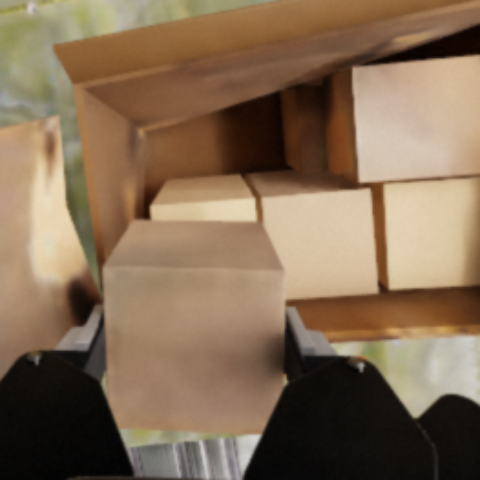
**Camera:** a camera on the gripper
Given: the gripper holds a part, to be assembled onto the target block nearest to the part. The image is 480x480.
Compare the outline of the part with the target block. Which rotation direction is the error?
Clockwise

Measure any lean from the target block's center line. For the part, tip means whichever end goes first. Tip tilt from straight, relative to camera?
4° toward the camera.

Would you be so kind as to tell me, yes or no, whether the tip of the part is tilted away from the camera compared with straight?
No

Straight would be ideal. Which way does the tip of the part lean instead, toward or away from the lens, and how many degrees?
Toward the lens, 4°

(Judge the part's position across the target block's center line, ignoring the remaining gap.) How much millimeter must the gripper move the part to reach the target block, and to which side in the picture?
3.5 mm to the right

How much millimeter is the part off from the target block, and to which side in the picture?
3.5 mm to the left

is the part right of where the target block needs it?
no
